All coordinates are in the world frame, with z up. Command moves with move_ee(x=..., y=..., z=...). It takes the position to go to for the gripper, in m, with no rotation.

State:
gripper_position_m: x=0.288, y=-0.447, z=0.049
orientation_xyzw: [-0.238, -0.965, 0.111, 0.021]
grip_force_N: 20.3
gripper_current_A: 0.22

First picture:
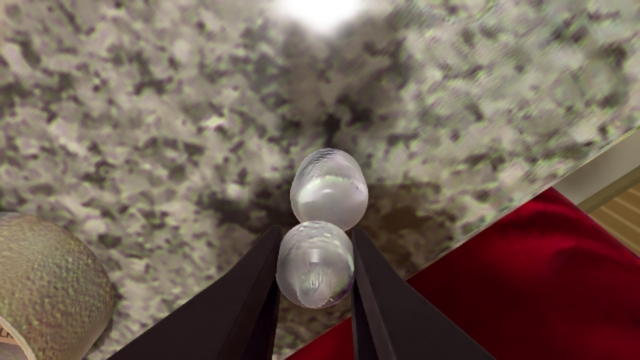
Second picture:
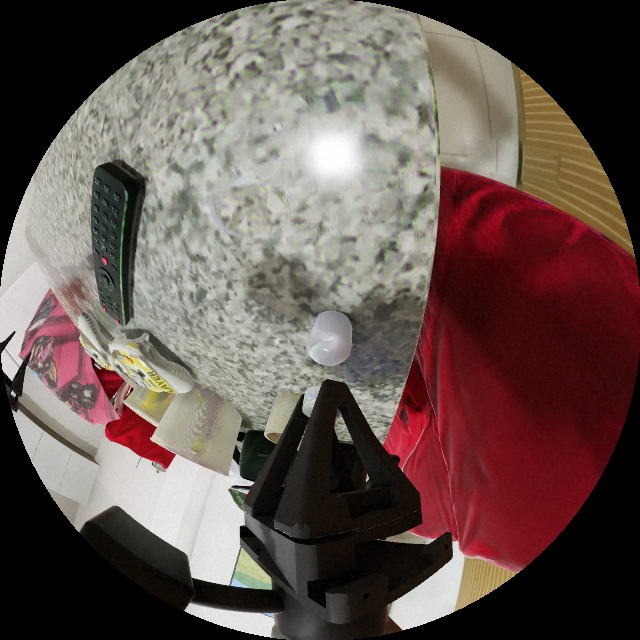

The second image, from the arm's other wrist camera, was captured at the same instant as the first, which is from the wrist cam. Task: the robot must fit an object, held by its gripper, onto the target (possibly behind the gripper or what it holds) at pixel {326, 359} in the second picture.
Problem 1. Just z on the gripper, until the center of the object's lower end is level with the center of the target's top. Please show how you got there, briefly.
Now at x=0.288, y=-0.447, z=0.049
Move by x=0.000, y=0.000, z=-0.021
x: 0.288 + 0.000 = 0.288
y: -0.447 + 0.000 = -0.447
z: 0.049 - 0.021 = 0.028
Answer: move_ee(x=0.288, y=-0.447, z=0.028)
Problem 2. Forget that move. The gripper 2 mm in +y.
move_ee(x=0.288, y=-0.445, z=0.049)
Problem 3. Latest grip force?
20.3 N
